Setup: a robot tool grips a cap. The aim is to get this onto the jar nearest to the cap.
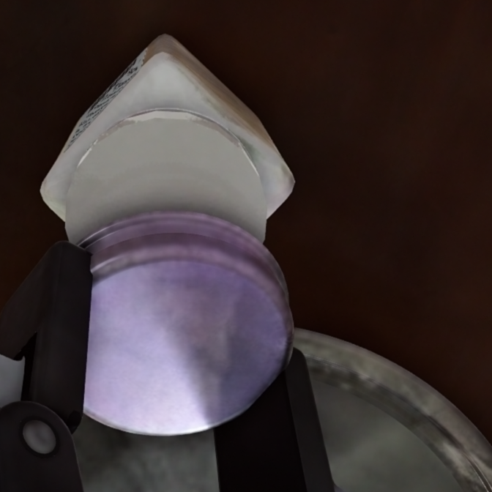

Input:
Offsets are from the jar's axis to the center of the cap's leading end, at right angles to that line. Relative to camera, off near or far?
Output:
Far

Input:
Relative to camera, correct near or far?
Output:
Near

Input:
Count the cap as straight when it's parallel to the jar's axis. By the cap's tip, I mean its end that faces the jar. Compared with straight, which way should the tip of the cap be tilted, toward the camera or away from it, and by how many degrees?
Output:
Away from the camera, 18°

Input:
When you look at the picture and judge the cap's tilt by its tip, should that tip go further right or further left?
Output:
The tip should go further right.

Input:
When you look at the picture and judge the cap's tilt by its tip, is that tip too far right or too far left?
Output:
The tip is too far left.

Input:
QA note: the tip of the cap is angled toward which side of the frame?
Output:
Left
